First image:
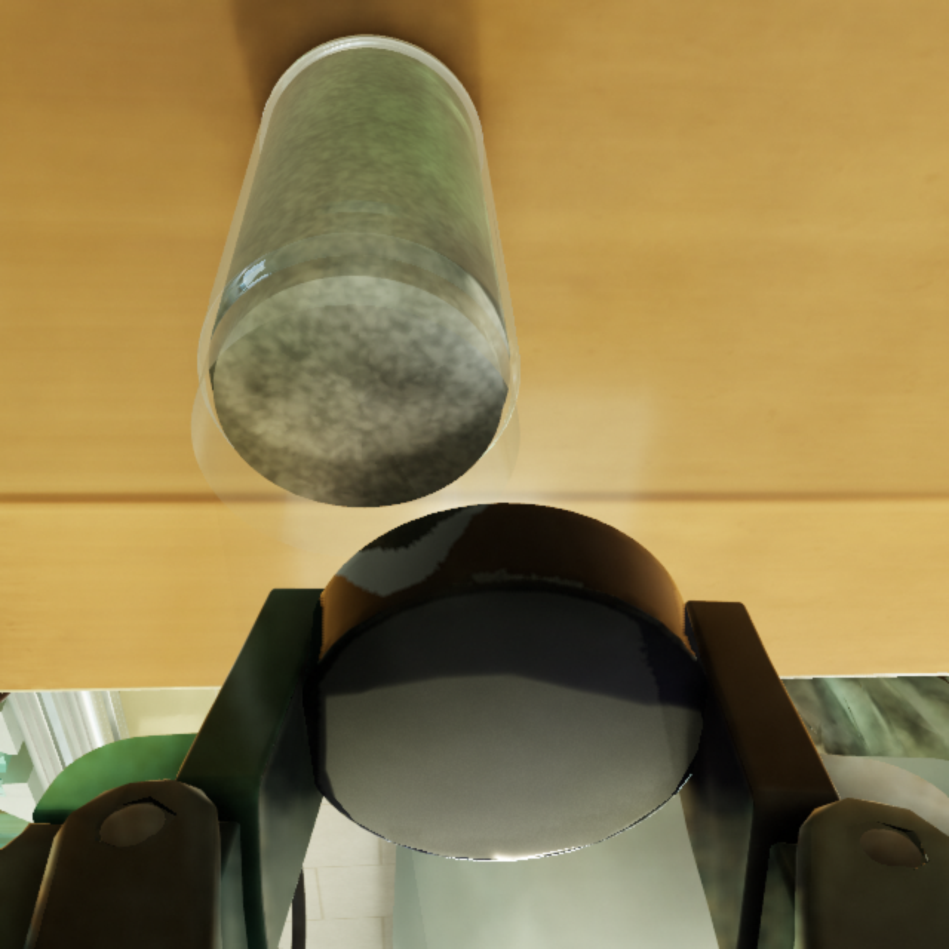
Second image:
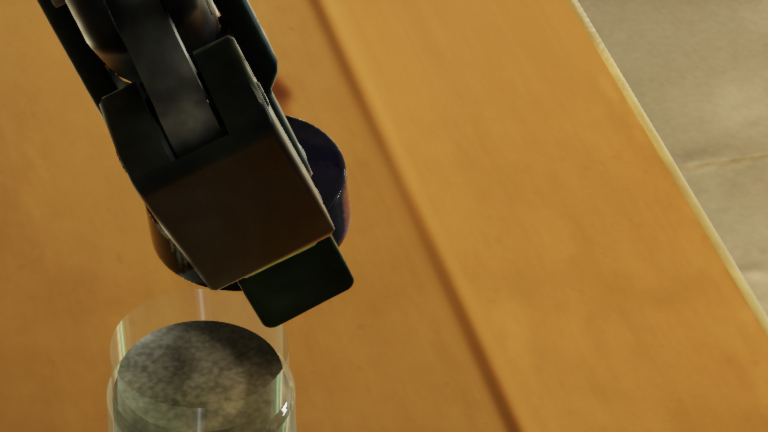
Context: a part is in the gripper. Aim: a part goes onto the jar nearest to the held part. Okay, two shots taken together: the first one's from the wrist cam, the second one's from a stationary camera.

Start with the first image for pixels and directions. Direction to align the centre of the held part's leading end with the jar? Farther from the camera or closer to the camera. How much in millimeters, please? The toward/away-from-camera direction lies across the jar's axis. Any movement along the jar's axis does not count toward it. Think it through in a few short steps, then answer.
The first image: leading end at (498, 653), jar at (360, 403)
The second image: leading end at (250, 220), jar at (200, 374)
Let g be the gap along the axis, d the offset away from the first image's camera, and s the offset to the right in the first image
s ≈ 15.9 mm
In the first image it looks 28.3 mm out along the axis: 0.6 g + 0.79 d - 0.09 s = 28.3
In the second image it looks 12.3 mm across the axis (right is positive): 0.97 d - 0.23 s = 12.3
Solving: g = 27.9 mm, d = 16.5 mm
Answer: 16.5 mm closer
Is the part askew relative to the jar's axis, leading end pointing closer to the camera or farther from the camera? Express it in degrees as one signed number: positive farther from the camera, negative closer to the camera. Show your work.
If it were straight, the part would be seen about 53° from end-on
It's seen about 46° from end-on
Its tail end leans 53 - 46 = 7° closer to the camera, so its leading end points farther from the camera
Answer: +7
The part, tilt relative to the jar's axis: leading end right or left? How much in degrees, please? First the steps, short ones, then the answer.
Leading end at (498, 653)
10 mm back along its center line: (503, 720)
If it were straight, that would be at (506, 726)
The difference has a component of 3.1 px left
At about 9.13 px/mm, that's 3.1 / 9.13 = 0.3 mm
Its tail end leans asin(0.3 / 10) = 2° that way, so its leading end points right
Answer: 2° right
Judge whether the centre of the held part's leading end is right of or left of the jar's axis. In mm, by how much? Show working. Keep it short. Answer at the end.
Leading end at (498, 653), jar at (360, 403)
Gap along the axis ≈ 27.6 mm
Pushed straight on, it lands at (483, 494)
Its miss has a component of 119.6 px right
Scale that way ≈ 7.5 px/mm
Offset = 119.6 / 7.5 = 15.9 mm
Answer: 15.9 mm right
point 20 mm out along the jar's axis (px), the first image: (354, 512)
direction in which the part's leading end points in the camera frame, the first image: [-0.03, -0.57, 0.82]
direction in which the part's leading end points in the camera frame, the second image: [0.08, 0.73, 0.68]
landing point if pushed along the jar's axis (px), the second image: (252, 315)
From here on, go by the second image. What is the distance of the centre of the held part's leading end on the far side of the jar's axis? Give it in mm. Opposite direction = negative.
+19.5
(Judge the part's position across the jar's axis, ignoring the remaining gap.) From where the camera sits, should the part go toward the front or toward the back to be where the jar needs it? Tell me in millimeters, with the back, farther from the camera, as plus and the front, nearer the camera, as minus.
-19.5 mm
